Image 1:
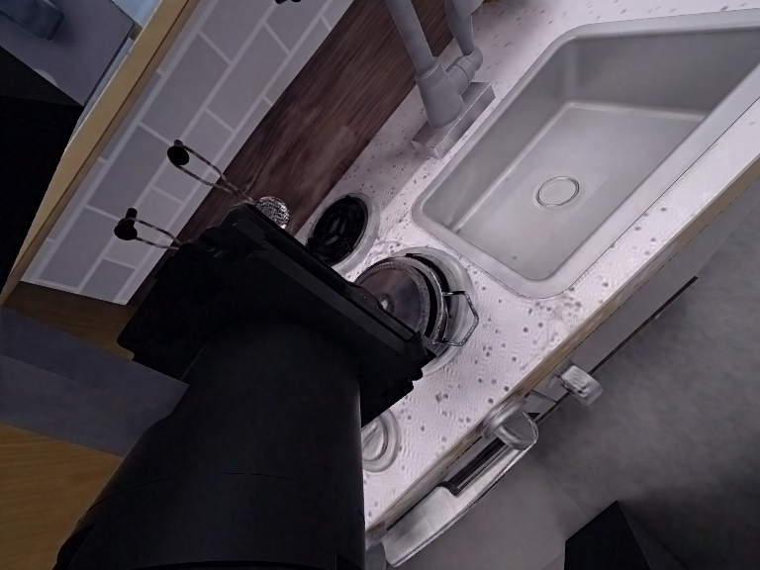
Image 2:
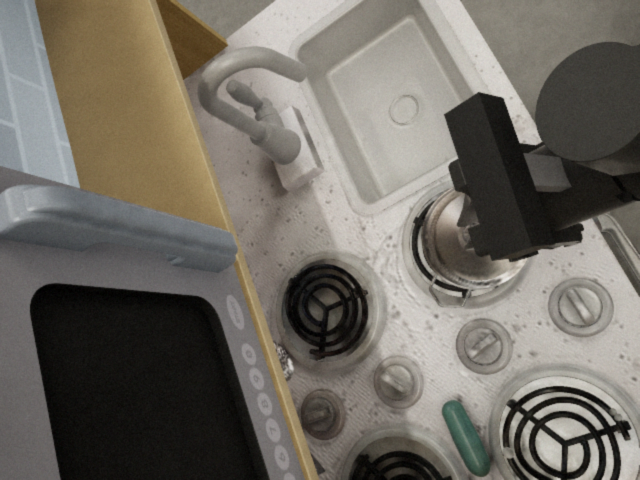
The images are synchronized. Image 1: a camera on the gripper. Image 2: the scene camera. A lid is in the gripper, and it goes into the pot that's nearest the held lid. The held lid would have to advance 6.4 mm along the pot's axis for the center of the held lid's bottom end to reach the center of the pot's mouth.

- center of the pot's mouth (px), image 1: (383, 311)
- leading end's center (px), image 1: (377, 314)
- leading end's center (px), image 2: (478, 235)
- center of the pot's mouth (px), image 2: (475, 234)
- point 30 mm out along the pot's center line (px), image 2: (468, 228)
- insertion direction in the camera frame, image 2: [0.46, 0.15, 0.88]
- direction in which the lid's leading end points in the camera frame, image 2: [0.51, 0.08, 0.86]
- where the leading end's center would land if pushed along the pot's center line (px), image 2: (479, 236)
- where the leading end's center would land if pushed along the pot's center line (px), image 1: (382, 316)
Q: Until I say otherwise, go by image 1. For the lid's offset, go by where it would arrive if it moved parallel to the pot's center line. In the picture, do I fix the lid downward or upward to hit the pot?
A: Fix it upward in the picture.
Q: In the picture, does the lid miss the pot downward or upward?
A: It misses downward in the picture.
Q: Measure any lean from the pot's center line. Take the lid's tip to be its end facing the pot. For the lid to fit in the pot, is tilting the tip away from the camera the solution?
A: Yes
